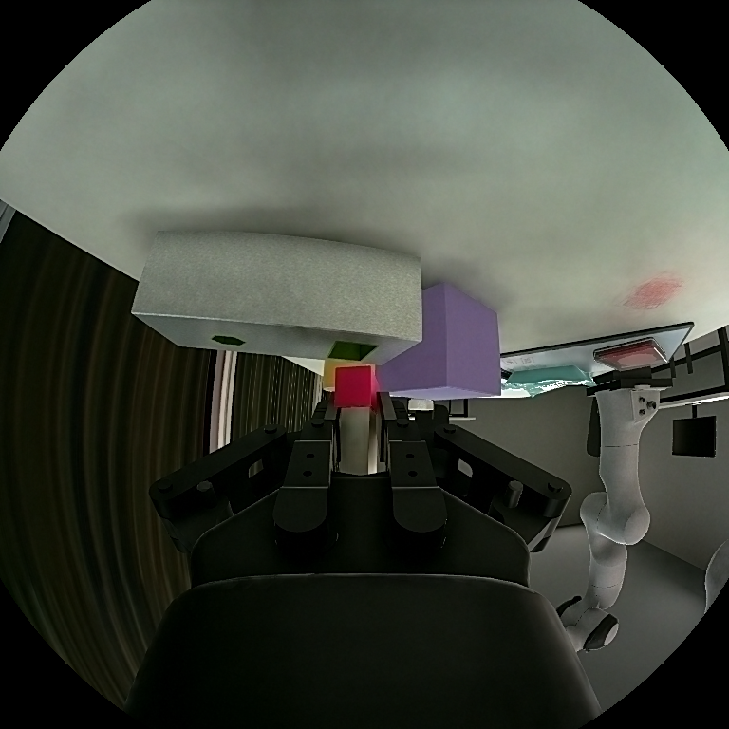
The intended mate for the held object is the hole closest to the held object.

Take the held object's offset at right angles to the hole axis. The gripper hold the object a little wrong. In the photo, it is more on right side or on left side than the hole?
Right side
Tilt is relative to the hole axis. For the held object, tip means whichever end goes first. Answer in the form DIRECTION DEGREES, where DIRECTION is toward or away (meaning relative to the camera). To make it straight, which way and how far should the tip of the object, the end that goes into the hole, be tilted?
toward 9
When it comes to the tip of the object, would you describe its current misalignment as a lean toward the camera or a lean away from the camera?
Away
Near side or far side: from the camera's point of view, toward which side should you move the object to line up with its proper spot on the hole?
Far side
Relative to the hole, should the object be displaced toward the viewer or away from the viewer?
Away from the viewer
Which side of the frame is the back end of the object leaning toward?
Right
